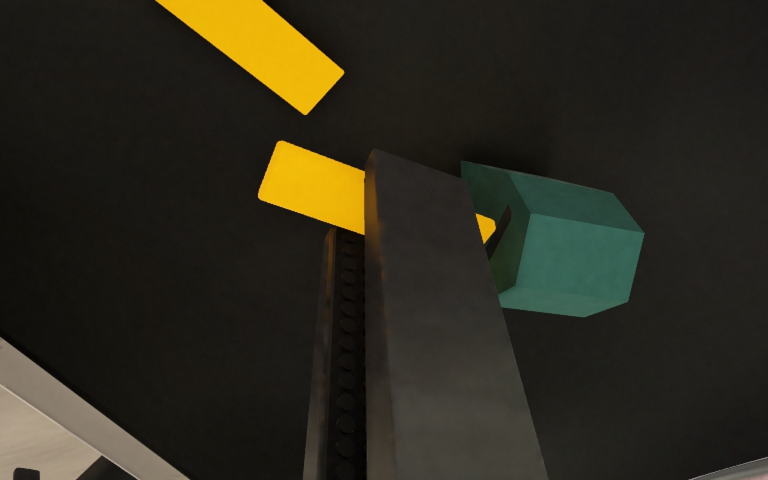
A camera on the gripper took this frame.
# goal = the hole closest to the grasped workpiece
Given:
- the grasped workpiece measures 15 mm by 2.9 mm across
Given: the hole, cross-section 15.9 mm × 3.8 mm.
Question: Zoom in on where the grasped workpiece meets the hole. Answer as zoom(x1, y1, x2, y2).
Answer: zoom(220, 40, 600, 420)
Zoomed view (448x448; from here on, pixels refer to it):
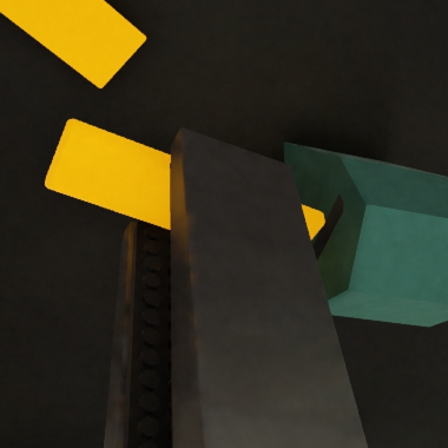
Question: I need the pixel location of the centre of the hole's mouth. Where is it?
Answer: [324, 235]
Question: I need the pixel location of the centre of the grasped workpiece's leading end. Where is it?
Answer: [306, 244]
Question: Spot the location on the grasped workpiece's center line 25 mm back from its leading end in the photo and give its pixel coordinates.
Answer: [190, 203]
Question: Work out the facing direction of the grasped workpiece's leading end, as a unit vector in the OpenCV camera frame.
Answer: [0.91, 0.31, 0.28]
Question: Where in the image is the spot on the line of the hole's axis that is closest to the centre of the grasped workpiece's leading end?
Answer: [308, 232]
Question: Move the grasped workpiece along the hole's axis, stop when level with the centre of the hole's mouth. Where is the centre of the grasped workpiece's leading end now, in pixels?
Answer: [322, 246]
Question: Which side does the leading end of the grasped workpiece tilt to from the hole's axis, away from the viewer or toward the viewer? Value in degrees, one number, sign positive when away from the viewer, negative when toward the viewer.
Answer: 1
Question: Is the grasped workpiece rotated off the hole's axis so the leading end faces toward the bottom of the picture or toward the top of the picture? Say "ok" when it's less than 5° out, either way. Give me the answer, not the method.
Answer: down
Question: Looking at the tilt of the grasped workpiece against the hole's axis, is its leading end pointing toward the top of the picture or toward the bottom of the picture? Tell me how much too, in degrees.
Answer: down, 10°
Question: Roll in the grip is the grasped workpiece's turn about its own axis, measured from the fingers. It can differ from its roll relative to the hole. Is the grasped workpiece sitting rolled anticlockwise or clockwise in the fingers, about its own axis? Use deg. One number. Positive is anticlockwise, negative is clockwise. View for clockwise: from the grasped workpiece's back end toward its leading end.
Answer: 2
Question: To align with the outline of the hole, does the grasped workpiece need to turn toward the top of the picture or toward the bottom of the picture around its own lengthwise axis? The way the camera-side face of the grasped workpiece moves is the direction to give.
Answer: up
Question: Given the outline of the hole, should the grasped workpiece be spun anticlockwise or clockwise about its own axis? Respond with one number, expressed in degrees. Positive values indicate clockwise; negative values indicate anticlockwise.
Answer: -7
